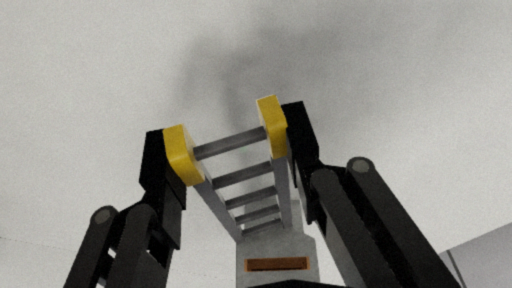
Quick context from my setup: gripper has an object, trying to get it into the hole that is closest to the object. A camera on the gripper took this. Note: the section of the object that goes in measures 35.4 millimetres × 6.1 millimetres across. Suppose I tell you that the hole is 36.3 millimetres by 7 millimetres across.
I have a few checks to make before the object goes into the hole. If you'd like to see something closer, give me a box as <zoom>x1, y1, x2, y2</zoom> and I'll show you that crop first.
<zoom>160, 118, 330, 288</zoom>
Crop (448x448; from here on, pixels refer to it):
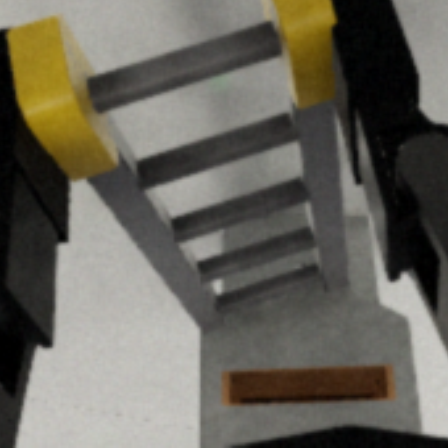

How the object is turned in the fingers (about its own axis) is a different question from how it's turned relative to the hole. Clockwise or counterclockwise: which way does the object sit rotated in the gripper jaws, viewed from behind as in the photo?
Counterclockwise

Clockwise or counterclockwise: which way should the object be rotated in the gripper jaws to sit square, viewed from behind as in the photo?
Clockwise

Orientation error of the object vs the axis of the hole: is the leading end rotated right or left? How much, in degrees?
4° right

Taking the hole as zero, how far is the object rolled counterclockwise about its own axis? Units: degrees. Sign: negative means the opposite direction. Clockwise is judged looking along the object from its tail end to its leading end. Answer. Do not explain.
15

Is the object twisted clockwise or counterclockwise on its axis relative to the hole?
counterclockwise

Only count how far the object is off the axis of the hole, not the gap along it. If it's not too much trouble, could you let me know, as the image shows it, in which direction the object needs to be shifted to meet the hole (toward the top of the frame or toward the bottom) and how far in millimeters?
Toward the bottom of the frame, 17 mm

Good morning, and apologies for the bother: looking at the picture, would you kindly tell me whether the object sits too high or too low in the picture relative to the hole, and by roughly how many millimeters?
Too high, by 17 mm
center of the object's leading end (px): (276, 305)
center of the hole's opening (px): (307, 385)
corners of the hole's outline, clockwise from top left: (229, 372), (385, 366), (388, 398), (229, 404)
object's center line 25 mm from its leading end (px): (264, 274)
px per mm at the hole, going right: 4.4
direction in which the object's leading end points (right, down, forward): [0.12, 0.51, 0.85]
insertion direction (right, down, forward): [0.05, 0.51, 0.86]
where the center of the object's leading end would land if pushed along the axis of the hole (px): (276, 309)
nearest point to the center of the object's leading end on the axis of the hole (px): (308, 382)
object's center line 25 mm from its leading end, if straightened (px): (273, 274)
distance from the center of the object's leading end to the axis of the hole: 19 mm
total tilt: 4°
